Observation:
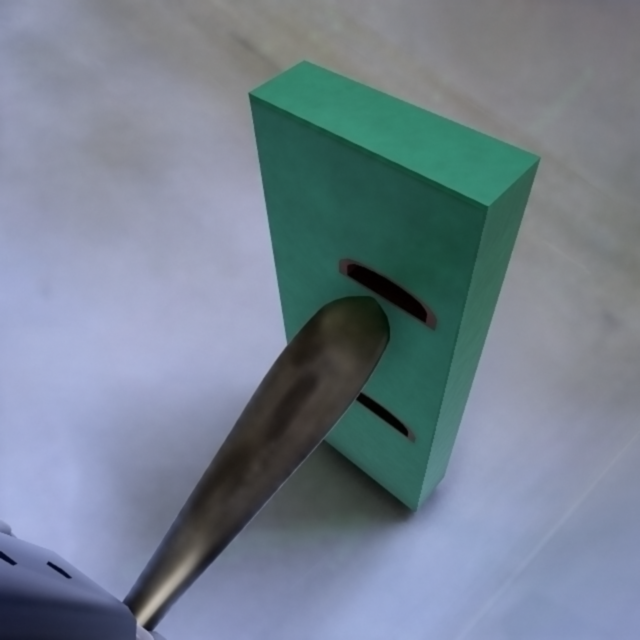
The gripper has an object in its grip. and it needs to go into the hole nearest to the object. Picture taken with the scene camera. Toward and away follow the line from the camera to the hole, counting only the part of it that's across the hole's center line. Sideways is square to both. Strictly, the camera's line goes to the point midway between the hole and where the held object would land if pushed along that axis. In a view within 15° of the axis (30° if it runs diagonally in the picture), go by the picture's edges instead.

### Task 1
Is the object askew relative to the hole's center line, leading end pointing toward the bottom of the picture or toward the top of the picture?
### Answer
Up
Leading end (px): (371, 298)
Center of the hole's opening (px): (385, 288)
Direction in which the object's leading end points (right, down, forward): [0.55, -0.74, 0.40]
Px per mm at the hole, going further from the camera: 2.2
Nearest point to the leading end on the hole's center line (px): (372, 300)
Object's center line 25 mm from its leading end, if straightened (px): (301, 363)
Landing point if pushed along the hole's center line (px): (384, 286)
